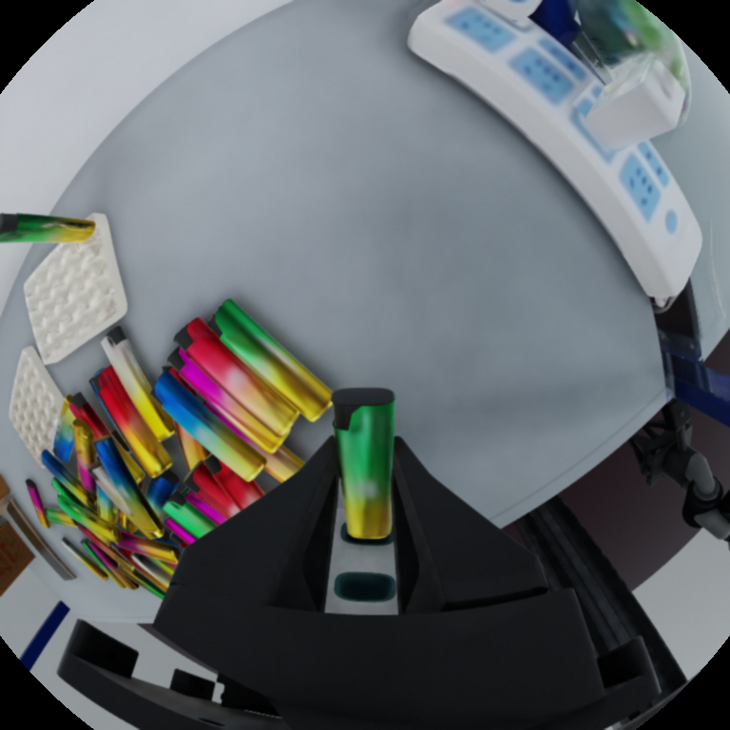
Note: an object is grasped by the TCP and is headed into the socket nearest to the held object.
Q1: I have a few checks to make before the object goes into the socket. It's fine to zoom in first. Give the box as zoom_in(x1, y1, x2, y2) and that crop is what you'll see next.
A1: zoom_in(270, 400, 460, 590)
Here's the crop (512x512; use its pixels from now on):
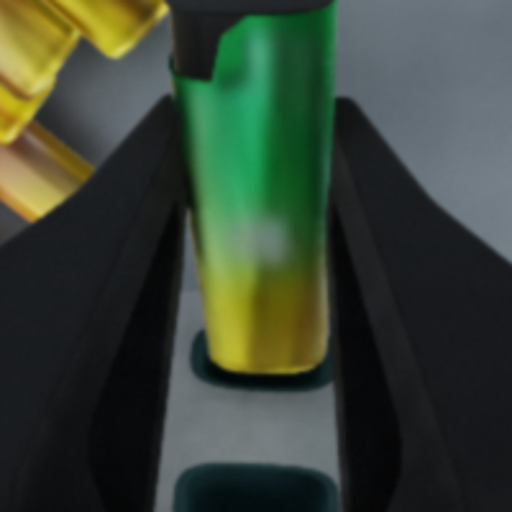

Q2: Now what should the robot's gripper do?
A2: Swing the object's tail end 5 deg to the right, pivoting on its leading end. Shift the object 4.2 mm further from the camera. Then push it straight in.

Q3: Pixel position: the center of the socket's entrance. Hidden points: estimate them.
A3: (264, 357)

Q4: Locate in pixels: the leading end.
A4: (267, 353)

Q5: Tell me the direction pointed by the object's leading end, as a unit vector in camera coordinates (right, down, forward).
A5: [0.04, 0.88, 0.47]

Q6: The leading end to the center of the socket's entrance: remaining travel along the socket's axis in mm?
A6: 8.2 mm

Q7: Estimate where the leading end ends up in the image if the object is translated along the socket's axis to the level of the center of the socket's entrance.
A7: (265, 375)

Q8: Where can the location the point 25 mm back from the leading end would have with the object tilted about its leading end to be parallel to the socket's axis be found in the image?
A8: (277, 271)

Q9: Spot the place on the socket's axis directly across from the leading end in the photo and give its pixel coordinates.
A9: (266, 334)

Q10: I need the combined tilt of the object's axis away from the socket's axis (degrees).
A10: 5
